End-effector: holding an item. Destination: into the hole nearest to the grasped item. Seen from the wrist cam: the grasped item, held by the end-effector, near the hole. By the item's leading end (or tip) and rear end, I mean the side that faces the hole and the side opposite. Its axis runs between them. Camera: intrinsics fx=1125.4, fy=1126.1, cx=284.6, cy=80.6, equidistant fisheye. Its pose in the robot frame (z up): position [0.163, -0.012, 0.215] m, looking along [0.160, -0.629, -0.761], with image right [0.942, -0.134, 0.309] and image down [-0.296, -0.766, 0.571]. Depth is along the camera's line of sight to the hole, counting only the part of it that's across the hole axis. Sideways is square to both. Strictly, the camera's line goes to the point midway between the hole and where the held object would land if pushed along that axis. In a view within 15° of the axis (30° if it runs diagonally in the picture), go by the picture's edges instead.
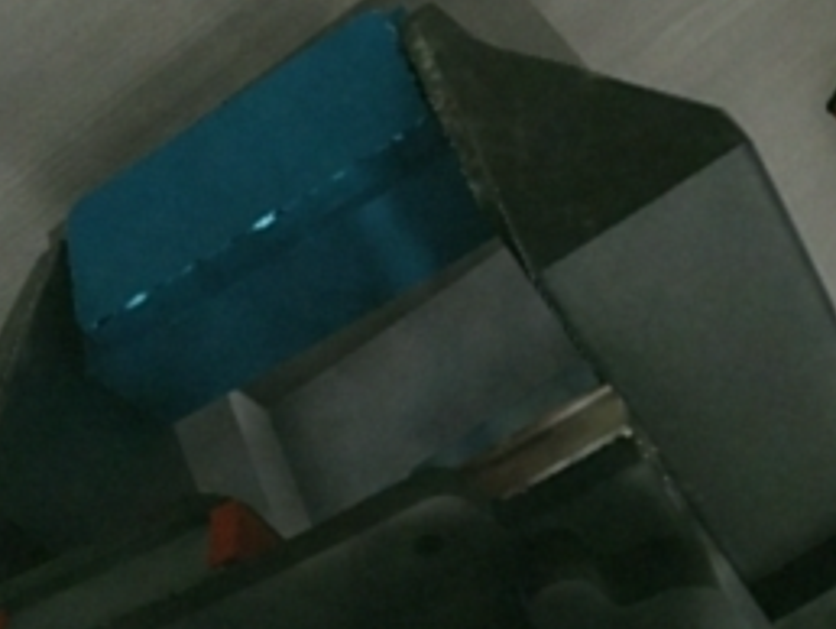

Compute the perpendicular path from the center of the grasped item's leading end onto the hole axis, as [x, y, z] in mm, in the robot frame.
[3.3, 1.5, 12.6]
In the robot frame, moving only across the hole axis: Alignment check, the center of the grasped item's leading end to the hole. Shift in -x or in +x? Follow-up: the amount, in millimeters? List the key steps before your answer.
Move down in the image ≈ -0.1 mm, along [-0.88, -0.40, 0.27]
Move away from the camera ≈ -13.2 mm, along [-0.24, -0.11, -0.96]
x: -0.1 × -0.88 + -13.2 × -0.24 = 3.3 mm
Answer: +x, 3.3 mm
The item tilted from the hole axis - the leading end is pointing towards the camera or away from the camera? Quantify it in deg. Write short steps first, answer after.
If it were straight, the item would be seen about 43° from end-on
It's seen about 46° from end-on
Its rear end leans 46 - 43 = 3° away from the camera, so its leading end points towards the camera
Answer: towards, 3 deg
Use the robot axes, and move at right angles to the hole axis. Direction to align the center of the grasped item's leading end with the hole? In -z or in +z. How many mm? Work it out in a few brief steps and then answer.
Move down in the image ≈ -0.1 mm, along [-0.88, -0.40, 0.27]
Move away from the camera ≈ -13.2 mm, along [-0.24, -0.11, -0.96]
z: -0.1 × 0.27 + -13.2 × -0.96 = 12.6 mm
Answer: +z, 12.6 mm
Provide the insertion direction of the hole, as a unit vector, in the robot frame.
[0.42, -0.91, 0.00]
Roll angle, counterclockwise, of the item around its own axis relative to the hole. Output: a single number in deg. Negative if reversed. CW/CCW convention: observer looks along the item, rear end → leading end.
-6
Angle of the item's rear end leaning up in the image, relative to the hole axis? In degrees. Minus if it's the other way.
0
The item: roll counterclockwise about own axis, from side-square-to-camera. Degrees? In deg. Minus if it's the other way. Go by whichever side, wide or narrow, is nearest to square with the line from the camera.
-21
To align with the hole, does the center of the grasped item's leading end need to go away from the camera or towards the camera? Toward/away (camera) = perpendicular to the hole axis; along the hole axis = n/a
towards
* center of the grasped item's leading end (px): (316, 252)
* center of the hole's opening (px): (420, 348)
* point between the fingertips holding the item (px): (283, 195)
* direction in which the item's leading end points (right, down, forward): [0.54, 0.60, 0.60]
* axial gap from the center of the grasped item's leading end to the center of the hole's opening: 19.0 mm
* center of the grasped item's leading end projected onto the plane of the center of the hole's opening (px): (373, 305)
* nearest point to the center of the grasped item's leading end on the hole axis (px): (365, 297)
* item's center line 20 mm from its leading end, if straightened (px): (246, 186)
